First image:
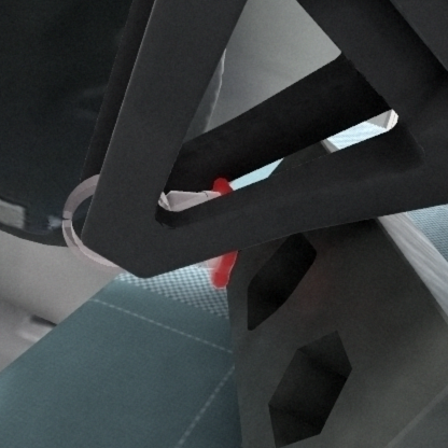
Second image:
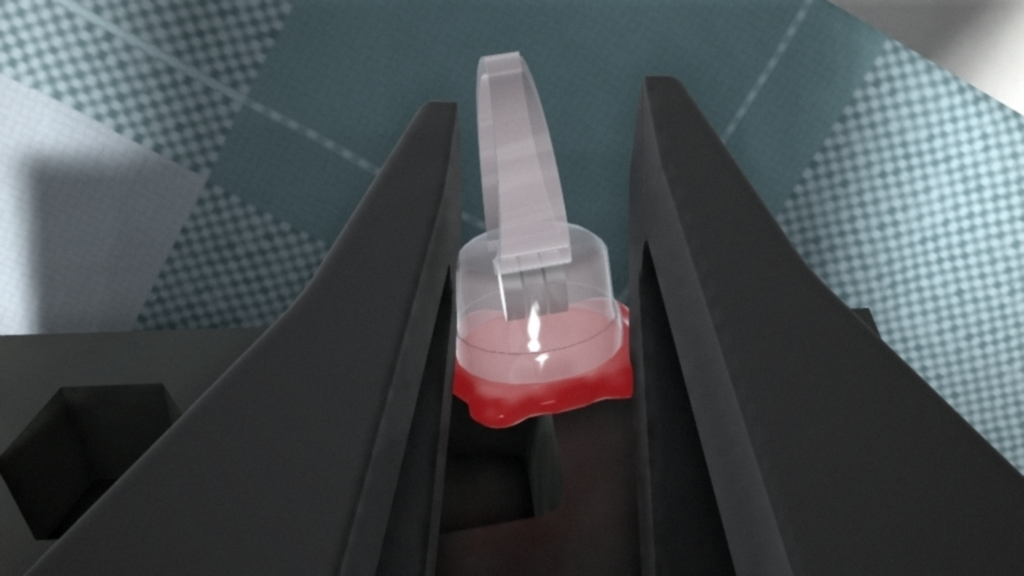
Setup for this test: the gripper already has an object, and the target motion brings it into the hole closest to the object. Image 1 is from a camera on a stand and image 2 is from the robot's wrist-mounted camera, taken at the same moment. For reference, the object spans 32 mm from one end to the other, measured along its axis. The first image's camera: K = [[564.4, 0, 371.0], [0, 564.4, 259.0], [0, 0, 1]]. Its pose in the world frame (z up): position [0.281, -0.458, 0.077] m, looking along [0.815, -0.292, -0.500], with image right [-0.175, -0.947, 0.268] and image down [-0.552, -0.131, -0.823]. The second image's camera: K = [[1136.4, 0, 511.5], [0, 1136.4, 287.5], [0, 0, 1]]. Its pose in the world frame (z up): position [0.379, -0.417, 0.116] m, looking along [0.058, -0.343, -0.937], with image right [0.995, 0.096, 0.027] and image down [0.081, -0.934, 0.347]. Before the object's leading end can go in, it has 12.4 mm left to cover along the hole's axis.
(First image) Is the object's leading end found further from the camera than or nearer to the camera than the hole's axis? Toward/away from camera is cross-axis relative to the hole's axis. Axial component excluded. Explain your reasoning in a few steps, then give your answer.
The first image: leading end at (229, 231), hole at (277, 277)
The second image: leading end at (545, 371), hole at (459, 440)
Let g be the gap along the axis, d the offset away from the first image's camera, and s the offset downward in the first image
s ≈ -2.7 mm
In the first image it looks 14.2 mm out along the axis: 0.92 g + 0.39 d = 14.2
In the second image it looks 7.7 mm across the axis (right is positive): 0.87 d - 0.49 s = 7.7
Solving: g = 12.3 mm, d = 7.3 mm
=> Further
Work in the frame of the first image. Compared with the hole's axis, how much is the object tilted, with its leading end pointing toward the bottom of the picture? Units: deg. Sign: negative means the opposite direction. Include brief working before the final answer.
Leading end at (229, 231)
30 mm back along its center line: (75, 219)
If it were straight, that would be at (101, 146)
The difference has a component of 76.1 px toward the bottom of the picture
At about 5.26 px/mm, that's 76.1 / 5.26 = 14.5 mm
Its back end leans asin(14.5 / 30) = 29° that way, so its leading end points toward the top of the picture
=> -29
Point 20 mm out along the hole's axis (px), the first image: (200, 227)
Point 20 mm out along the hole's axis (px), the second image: (472, 325)
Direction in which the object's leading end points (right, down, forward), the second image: [0.12, 0.91, 0.40]
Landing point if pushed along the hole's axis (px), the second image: (531, 438)
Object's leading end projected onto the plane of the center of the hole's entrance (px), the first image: (273, 260)
